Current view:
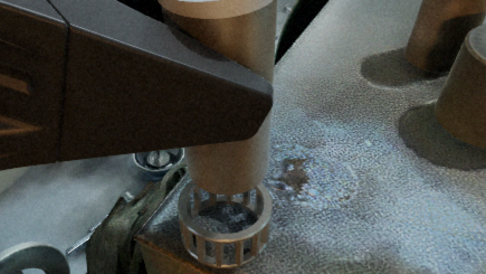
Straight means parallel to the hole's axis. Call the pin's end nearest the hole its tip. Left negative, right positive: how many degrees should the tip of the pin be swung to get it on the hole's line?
-2°
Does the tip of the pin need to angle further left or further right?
Further left
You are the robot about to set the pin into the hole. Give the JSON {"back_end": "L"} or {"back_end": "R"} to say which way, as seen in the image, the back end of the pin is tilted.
{"back_end": "L"}
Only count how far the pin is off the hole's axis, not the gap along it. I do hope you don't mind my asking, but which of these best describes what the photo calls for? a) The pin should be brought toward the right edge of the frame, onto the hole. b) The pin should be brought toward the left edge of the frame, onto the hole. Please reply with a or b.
b
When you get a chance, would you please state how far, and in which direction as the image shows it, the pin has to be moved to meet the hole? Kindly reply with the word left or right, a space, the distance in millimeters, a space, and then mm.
left 0.7 mm
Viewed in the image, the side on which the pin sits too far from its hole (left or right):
Right
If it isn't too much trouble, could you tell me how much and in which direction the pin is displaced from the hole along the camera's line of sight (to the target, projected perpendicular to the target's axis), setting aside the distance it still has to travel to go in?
2.4 mm away from the camera
